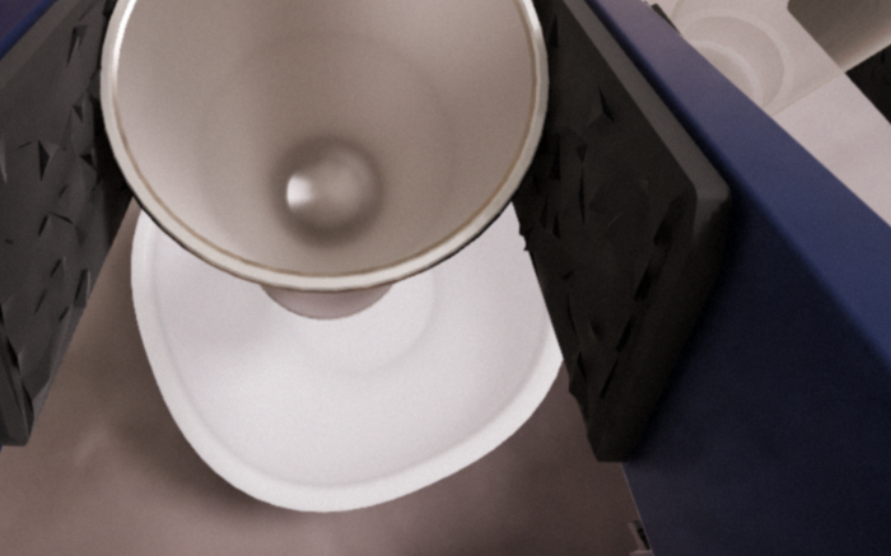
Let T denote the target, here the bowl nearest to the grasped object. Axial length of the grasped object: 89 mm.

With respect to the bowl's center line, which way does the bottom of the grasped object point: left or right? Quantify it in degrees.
8° left
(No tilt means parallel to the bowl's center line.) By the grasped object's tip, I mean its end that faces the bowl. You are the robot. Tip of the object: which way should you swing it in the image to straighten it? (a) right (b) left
a
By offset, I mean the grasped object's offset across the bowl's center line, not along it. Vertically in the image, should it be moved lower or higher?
Lower
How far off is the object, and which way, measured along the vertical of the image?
4 mm toward the top
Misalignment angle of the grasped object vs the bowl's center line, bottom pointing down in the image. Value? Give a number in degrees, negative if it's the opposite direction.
-1
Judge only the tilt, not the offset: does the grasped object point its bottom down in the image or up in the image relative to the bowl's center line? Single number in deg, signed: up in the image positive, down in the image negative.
1
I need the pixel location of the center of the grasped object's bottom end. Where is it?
(326, 237)
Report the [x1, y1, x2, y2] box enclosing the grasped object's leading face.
[245, 158, 408, 320]
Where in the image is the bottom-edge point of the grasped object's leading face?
(326, 320)
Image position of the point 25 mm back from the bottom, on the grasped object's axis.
(327, 213)
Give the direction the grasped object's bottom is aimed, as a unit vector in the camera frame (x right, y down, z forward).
[-0.01, 0.26, 0.97]
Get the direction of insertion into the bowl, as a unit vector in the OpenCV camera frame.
[0.13, 0.28, 0.95]
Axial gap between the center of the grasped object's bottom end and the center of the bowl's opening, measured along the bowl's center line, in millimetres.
Hard to tell from nearly end-on: roughly 14 to 32 mm. A side view would settle it.
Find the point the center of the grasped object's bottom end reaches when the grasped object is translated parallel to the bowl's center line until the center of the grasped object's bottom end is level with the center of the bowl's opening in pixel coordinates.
(338, 253)
